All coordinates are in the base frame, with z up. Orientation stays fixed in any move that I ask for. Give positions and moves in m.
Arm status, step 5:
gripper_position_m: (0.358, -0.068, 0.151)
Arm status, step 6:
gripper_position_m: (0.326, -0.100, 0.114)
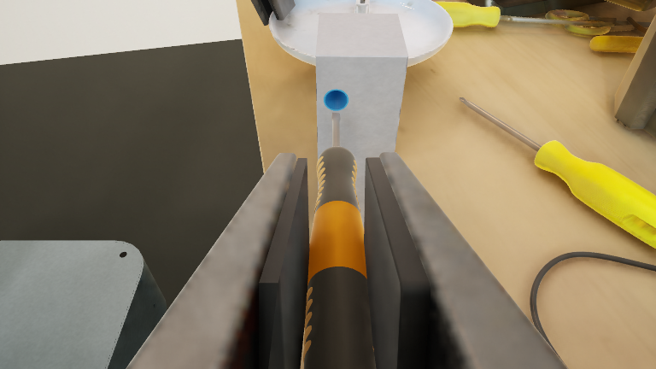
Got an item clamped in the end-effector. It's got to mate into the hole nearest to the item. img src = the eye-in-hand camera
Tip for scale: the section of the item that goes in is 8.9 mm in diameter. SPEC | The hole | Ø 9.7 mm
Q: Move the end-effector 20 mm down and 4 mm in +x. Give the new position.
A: (0.330, -0.100, 0.094)
